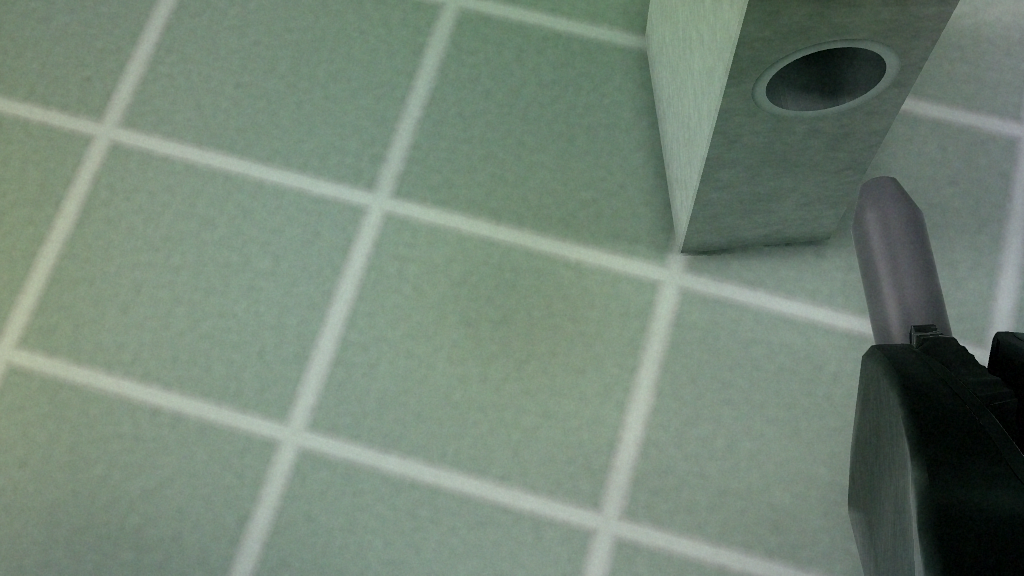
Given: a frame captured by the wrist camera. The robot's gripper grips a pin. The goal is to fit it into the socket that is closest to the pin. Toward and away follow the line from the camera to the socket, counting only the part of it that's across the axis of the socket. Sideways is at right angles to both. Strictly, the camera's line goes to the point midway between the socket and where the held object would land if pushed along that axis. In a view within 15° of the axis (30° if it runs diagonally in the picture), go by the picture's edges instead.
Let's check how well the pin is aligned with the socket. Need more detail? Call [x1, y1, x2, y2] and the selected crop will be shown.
[574, 0, 1024, 450]
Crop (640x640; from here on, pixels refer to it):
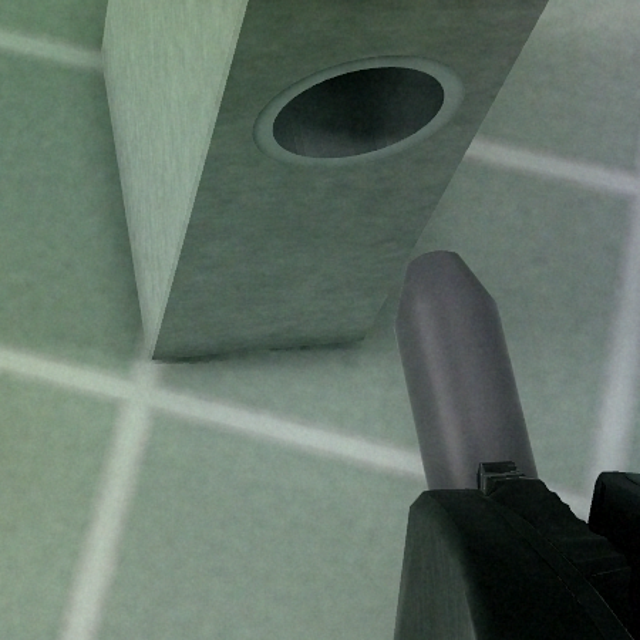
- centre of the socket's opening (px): [357, 114]
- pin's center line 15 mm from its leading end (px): [471, 435]
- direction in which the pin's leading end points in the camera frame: [-0.09, -0.93, 0.36]
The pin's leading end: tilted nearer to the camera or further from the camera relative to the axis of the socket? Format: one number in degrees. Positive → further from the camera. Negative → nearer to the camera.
-1
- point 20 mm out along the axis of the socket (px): [406, 337]
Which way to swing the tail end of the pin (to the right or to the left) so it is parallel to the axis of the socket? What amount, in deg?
0°
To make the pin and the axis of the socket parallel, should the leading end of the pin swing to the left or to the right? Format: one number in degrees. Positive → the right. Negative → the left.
0
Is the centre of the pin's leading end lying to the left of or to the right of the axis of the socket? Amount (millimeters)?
right, 3.2 mm
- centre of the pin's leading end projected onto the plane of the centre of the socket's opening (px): [401, 124]
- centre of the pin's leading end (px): [432, 260]
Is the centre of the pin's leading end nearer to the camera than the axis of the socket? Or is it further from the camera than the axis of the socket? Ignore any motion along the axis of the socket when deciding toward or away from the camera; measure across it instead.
further
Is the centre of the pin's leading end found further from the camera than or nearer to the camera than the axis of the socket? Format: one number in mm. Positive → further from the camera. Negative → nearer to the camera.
3.4
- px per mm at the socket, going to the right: 12.8
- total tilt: 1°
